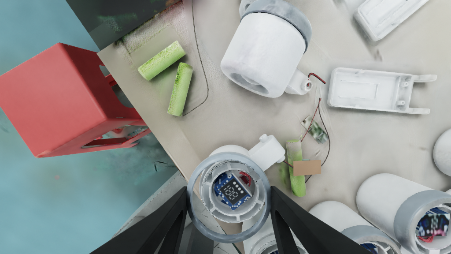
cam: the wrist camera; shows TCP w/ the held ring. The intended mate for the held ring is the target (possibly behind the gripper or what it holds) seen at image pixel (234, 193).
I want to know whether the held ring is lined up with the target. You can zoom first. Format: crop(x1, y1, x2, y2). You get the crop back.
crop(140, 104, 290, 254)
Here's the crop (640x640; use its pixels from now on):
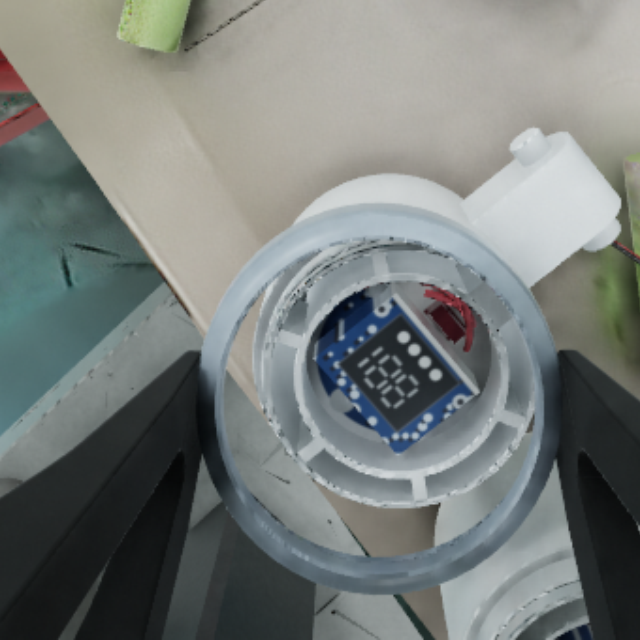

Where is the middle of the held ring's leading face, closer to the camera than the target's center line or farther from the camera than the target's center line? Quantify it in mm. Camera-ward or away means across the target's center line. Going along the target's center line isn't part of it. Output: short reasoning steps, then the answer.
Leading end at [378, 379], target at [401, 379]
Gap along the axis ≈ 8.8 mm
Pushed straight on, it lands at [376, 354]
Its miss has a component of 28.0 px closer to the camera
Scale that way ≈ 5.19 px/mm
Offset = 28.0 / 5.19 = 5.4 mm
=> Closer, 5.4 mm

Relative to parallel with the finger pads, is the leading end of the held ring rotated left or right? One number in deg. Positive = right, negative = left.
0

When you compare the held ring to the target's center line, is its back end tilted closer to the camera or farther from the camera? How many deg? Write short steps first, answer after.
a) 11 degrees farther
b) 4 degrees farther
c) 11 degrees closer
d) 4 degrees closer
If it were straight, the held ring would be seen about 28° from end-on
It's seen about 17° from end-on
Its back end leans 28 - 17 = 11° closer to the camera, so its leading end points farther from the camera
=> c

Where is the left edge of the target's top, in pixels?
[262, 396]

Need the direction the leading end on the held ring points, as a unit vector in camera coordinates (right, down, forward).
[0.01, 0.11, 0.99]

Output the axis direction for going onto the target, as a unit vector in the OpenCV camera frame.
[-0.02, -0.09, 1.00]

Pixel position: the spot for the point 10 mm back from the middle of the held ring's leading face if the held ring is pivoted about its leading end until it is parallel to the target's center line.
[380, 412]
